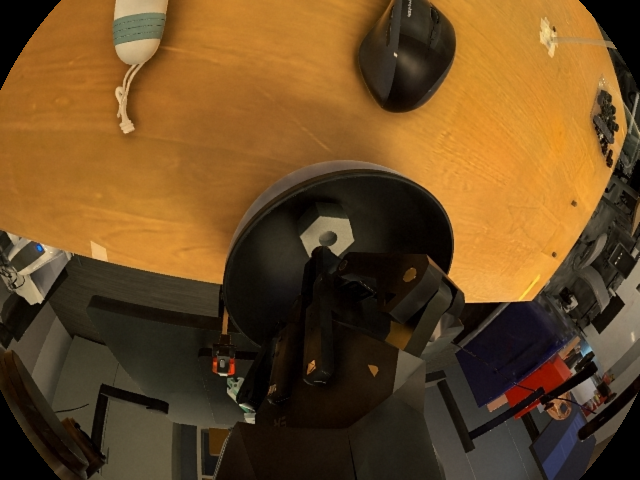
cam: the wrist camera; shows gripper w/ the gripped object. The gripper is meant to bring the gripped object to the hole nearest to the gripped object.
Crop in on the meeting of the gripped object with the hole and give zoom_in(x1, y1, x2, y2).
zoom_in(260, 190, 360, 290)
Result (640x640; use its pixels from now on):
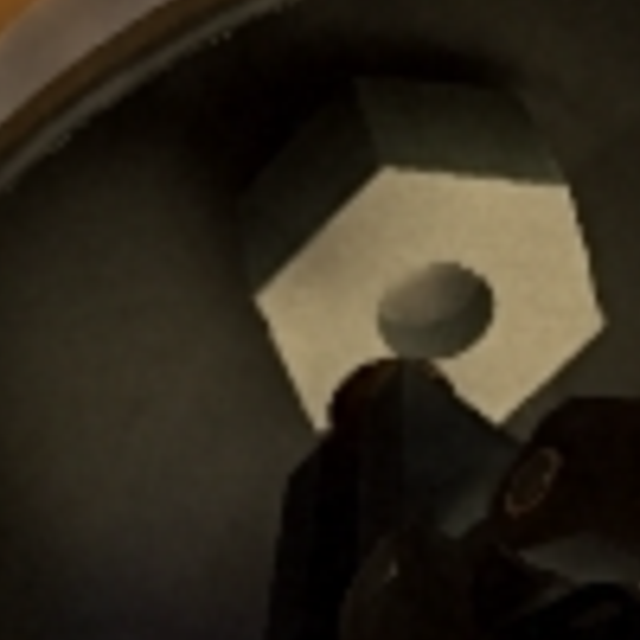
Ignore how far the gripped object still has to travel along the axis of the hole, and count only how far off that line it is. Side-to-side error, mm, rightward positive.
-8.7 mm
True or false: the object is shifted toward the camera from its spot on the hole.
True
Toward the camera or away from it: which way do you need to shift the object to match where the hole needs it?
Away
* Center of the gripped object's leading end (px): [391, 405]
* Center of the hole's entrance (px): [436, 313]
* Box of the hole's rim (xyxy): [376, 263, 495, 361]
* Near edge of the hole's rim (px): [422, 266]
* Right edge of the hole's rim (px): [494, 295]
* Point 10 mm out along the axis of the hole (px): [452, 360]
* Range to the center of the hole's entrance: 20.4 cm
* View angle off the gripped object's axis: 41°
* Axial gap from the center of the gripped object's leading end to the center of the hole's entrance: 22.7 mm
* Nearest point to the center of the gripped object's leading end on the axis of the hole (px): [474, 424]
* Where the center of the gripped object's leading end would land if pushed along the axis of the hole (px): [359, 293]
